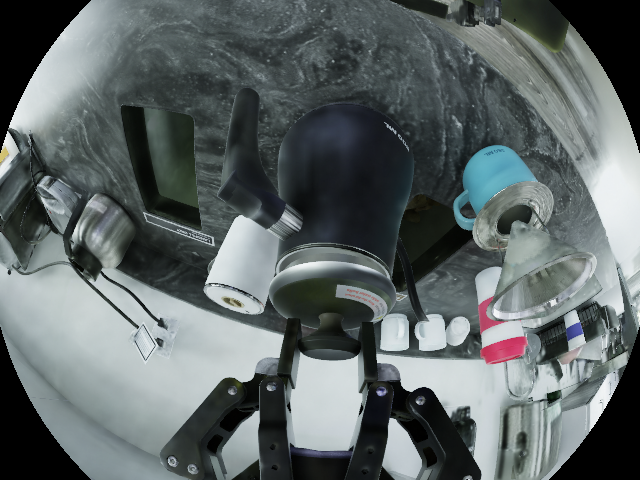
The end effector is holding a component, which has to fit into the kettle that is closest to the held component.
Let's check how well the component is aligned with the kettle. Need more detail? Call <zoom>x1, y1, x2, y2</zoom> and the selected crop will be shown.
<zoom>240, 210, 440, 410</zoom>
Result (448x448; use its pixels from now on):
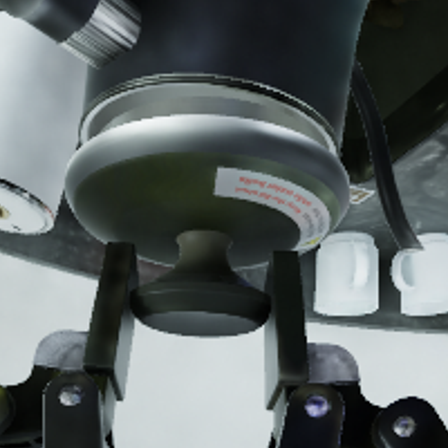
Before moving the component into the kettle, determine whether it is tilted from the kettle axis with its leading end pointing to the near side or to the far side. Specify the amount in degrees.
3° to the far side
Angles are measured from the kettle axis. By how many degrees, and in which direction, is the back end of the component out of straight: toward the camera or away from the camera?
3°, toward the camera
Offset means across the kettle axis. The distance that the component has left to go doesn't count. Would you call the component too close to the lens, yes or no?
Yes
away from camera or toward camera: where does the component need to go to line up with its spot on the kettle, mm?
away from camera, 3.7 mm
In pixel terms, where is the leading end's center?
(208, 168)
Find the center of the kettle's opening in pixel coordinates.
(207, 161)
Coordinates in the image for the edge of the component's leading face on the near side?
(217, 95)
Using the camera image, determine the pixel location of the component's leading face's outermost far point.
(202, 217)
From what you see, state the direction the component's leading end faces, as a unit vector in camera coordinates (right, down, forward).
[0.07, -0.74, 0.67]
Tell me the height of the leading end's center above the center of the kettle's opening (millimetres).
4.1
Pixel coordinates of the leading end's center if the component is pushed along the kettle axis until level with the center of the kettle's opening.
(209, 156)
